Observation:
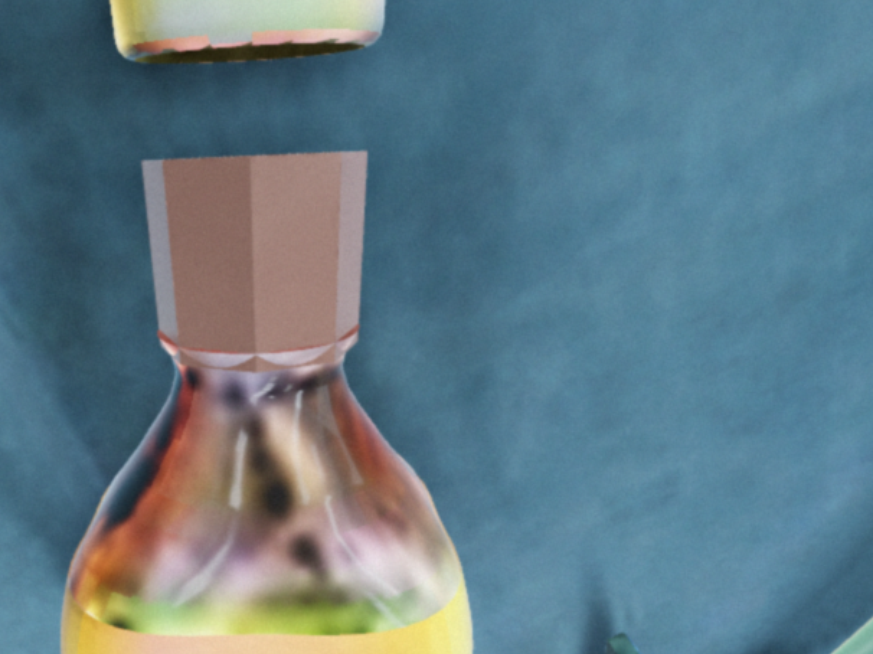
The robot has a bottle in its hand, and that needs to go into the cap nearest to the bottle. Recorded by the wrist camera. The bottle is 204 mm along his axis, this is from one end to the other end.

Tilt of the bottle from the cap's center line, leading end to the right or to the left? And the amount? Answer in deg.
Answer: 1° right
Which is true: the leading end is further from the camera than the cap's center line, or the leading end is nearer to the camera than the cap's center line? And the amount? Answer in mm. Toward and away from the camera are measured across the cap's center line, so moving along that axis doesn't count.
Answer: Hard to tell from this view: probably between 15 mm nearer and 3 mm nearer. I'd look again from closer, or from another side.
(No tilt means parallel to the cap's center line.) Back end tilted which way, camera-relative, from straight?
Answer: Toward the camera.
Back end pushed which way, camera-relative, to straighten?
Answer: Away from the camera.
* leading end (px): (253, 155)
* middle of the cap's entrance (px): (249, 53)
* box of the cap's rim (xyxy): [134, 41, 365, 62]
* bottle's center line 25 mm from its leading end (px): (258, 357)
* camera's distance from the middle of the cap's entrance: 9.9 cm
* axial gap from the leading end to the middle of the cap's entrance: 11 mm
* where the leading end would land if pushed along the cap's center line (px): (249, 48)
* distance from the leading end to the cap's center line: 10 mm
